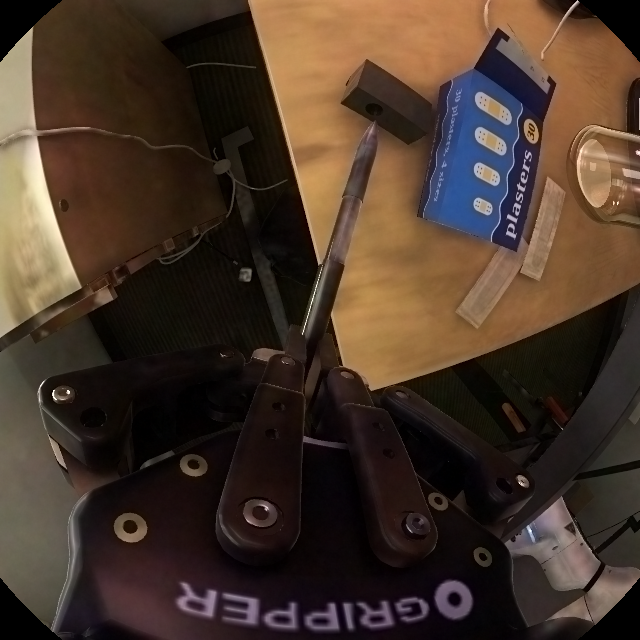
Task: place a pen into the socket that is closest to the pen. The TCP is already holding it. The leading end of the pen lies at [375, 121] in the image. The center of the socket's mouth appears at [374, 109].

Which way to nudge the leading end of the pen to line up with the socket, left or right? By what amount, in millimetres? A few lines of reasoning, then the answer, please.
Leading end at [375, 121], socket at [374, 109]
Gap along the axis ≈ 8.7 mm
Pushed straight in, it lands at [378, 110]
Its miss has a component of 4.1 px right
Scale that way ≈ 1.87 px/mm
Offset = 4.1 / 1.87 = 2.2 mm
=> 2.2 mm left
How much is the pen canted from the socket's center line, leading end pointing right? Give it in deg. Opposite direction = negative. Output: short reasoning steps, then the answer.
Leading end at [375, 121]
50 mm back along its center line: [352, 198]
If it were straight, that would be at [356, 196]
The difference has a component of 2.6 px left
At about 2.2 px/mm, that's 2.6 / 2.2 = 1.2 mm
Its tail end leans asin(1.2 / 50) = 1° that way, so its leading end points right
=> +1
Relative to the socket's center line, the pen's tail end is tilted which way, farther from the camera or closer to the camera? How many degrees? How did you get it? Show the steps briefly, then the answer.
If it were straight, the pen would be seen about 46° from end-on
It's seen about 50° from end-on
Its tail end leans 50 - 46 = 4° farther from the camera, so its leading end points closer to the camera
=> 4° farther
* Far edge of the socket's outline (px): [372, 115]
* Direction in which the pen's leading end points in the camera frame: [0.28, -0.96, -0.03]
